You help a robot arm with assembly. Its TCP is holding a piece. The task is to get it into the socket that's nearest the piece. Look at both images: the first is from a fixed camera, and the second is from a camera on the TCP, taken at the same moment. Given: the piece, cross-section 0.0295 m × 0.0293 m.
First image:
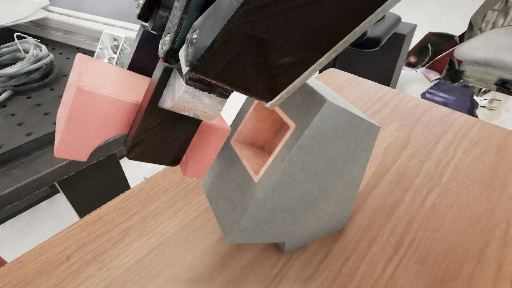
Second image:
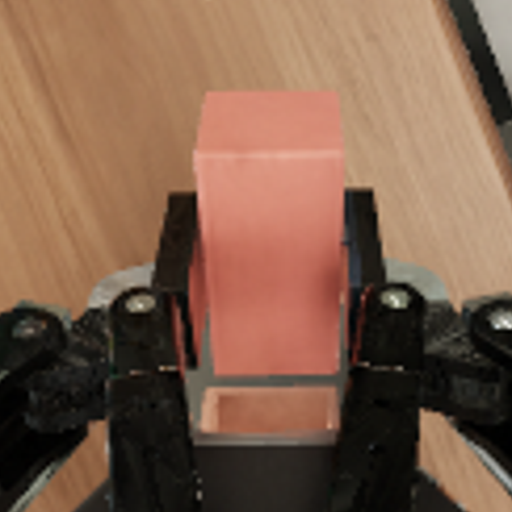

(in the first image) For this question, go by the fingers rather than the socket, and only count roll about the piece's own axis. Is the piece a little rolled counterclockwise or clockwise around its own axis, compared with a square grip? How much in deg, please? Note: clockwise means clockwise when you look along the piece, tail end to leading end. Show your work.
Across its leading end, its midline runs from (194, 161) to (221, 113)
Square in the fingers, that would run from (194, 161) to (221, 113)
So it's rolled about 0°
=> 0°

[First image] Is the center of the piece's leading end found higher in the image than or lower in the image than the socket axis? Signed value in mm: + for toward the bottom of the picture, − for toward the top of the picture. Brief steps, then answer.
Leading end at (207, 138), socket at (258, 134)
Gap along the axis ≈ 25.4 mm
Pushed straight in, it lands at (246, 148)
Its miss has a component of 16.0 px toward the bottom of the picture
Scale that way ≈ 1.86 px/mm
Offset = 16.0 / 1.86 = 8.6 mm
=> 8.6

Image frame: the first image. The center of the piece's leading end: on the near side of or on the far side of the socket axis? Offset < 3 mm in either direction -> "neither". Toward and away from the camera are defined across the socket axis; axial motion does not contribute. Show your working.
The first image: leading end at (207, 138), socket at (258, 134)
The second image: leading end at (276, 336), socket at (269, 436)
Let g be the gap along the axis, d the offset away from the first image's camera, and s the offset downward in the first image
s ≈ 8.6 mm
In the first image it looks 23.8 mm out along the axis: 0.77 g + 0.64 d - 0.02 s = 23.8
In the second image it looks 3.1 mm across the axis (right is positive): 0.92 d - 0.39 s = 3.1
Solving: g = 25.3 mm, d = 7.0 mm
=> Far side
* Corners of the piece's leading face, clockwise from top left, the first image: (211, 98), (233, 129), (203, 180), (186, 144)
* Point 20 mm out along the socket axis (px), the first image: (228, 125)
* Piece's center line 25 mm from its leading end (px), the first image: (158, 125)
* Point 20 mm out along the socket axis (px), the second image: (266, 382)
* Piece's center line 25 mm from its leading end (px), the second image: (274, 255)
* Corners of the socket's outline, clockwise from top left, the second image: (213, 393), (328, 392), (331, 485), (202, 486)
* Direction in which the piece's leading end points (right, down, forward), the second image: [-0.01, 0.79, 0.62]
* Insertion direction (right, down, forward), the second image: [0.00, 0.79, 0.62]
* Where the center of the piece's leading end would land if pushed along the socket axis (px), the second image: (279, 406)

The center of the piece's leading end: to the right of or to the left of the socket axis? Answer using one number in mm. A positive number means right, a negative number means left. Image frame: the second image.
3.0

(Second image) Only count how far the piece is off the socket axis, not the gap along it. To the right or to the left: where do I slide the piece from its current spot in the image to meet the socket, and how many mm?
To the left, 3.0 mm

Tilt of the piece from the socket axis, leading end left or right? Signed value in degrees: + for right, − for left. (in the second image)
0
